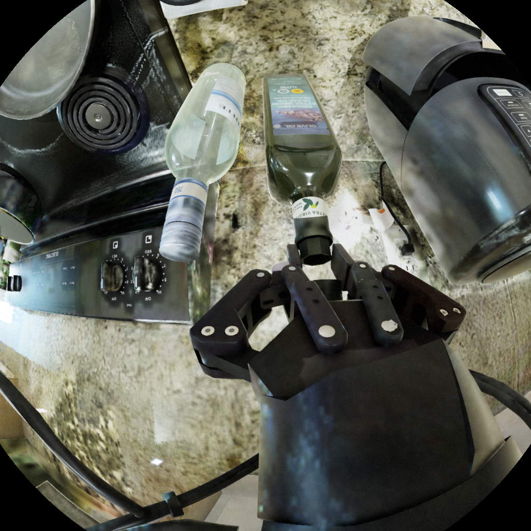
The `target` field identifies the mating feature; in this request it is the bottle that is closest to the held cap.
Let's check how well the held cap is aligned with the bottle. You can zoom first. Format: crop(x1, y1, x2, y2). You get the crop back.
crop(270, 210, 370, 310)
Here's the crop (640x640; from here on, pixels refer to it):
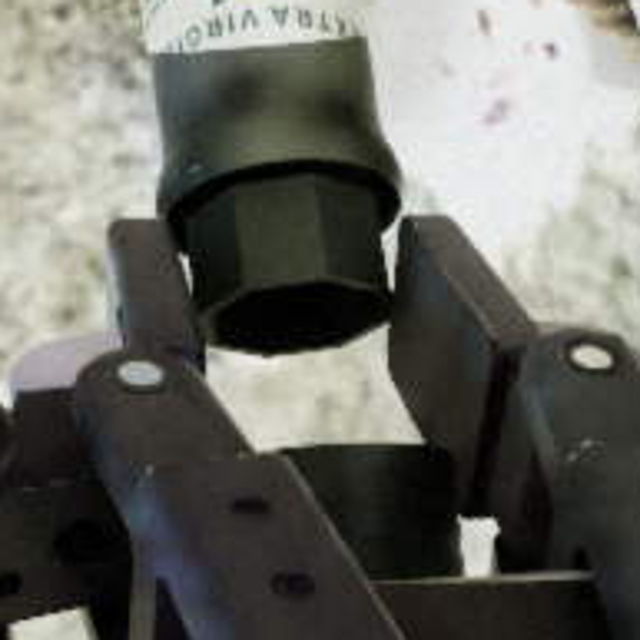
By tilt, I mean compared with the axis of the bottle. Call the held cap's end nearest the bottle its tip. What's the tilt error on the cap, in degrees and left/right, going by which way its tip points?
2° right
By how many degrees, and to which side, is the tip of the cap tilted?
2° to the right
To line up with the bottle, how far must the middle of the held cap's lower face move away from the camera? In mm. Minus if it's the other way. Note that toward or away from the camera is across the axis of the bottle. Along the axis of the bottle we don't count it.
11.9
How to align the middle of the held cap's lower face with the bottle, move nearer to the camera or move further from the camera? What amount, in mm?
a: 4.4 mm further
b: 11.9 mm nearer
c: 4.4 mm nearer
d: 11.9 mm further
d
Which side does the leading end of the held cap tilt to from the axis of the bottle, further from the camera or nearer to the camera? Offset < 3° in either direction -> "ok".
nearer
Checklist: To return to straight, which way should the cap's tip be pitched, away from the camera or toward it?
The tip should be pitched 8° away from the camera.
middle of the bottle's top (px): (295, 319)
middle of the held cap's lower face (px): (315, 468)
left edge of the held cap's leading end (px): (175, 479)
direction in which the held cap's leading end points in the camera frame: [-0.03, -0.97, 0.24]
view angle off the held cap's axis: 81°
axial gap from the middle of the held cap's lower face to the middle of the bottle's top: 22.8 mm
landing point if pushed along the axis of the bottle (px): (293, 279)
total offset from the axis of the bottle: 11.9 mm
